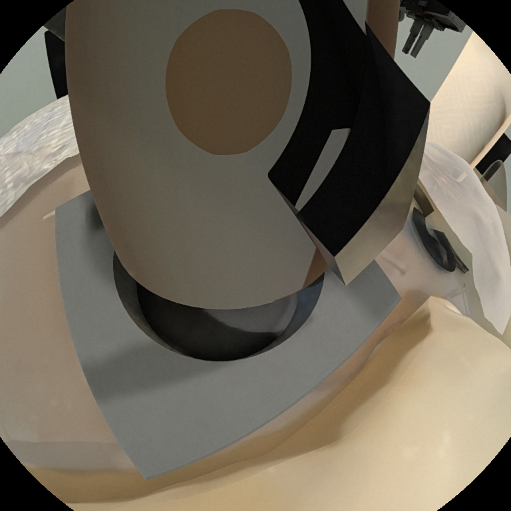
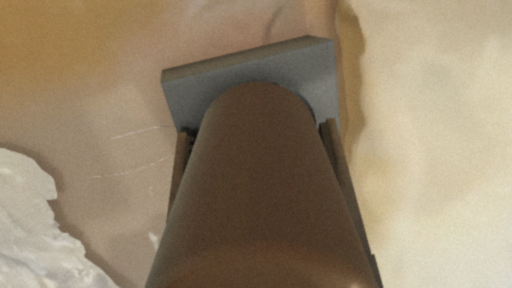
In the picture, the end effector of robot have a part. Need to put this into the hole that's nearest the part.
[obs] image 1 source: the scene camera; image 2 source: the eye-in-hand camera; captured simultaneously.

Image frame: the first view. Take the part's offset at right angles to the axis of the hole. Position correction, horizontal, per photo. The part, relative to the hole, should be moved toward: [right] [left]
Left

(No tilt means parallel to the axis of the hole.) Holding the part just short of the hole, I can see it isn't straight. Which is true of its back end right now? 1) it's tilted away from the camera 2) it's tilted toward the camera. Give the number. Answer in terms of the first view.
1

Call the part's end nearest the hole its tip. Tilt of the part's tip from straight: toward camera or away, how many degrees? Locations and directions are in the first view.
Toward, 13°

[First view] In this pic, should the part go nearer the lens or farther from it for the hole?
Nearer

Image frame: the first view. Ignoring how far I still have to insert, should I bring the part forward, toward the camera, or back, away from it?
I should bring it forward.
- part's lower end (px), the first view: [227, 208]
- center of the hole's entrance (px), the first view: [220, 243]
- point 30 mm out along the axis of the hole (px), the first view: [229, 140]
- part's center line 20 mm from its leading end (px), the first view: [227, 129]
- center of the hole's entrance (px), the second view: [265, 138]
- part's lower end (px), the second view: [258, 138]
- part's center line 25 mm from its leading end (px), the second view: [258, 161]
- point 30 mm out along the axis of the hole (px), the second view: [284, 163]
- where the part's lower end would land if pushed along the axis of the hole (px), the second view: [254, 133]
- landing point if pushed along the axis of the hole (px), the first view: [225, 224]
